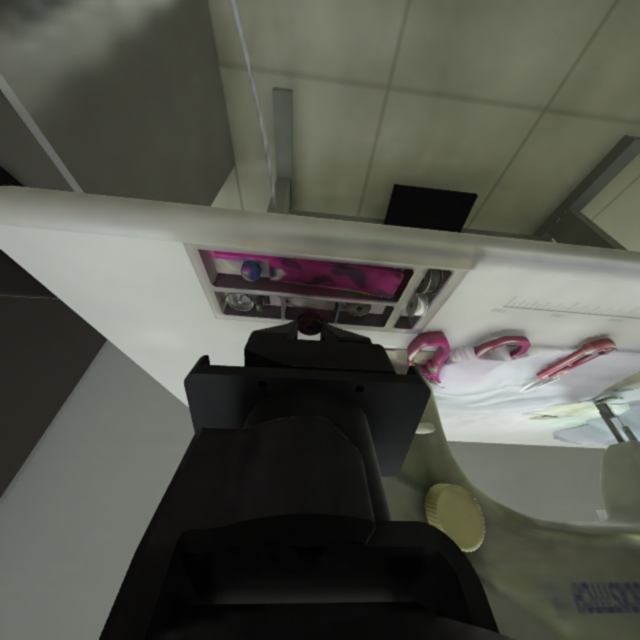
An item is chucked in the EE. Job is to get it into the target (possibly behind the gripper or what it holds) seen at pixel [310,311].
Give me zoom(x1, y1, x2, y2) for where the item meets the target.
zoom(250, 270, 360, 380)
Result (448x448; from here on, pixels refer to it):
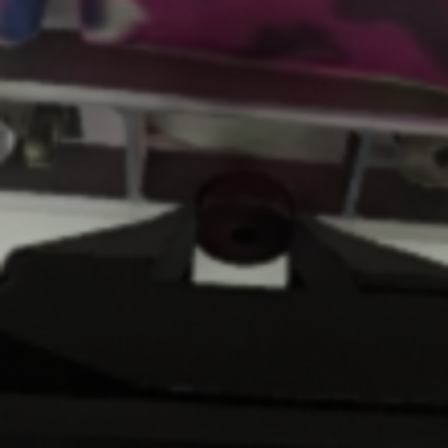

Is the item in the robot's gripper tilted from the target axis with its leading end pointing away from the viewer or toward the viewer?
away

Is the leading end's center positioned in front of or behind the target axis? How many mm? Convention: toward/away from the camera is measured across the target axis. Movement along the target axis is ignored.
7.7 mm behind

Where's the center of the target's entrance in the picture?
(245, 167)

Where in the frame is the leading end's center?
(245, 204)

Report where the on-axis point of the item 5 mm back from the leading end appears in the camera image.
(244, 222)

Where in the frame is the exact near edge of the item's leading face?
(247, 169)

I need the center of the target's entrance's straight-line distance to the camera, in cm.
19.3 cm

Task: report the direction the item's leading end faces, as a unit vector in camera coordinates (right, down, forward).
[0.01, -0.73, 0.68]

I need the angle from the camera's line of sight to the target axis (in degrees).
51

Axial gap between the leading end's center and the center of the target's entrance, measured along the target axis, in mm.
3.6 mm

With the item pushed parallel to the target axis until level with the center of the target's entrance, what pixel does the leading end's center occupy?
(246, 190)

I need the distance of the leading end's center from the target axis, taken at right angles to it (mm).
7.7
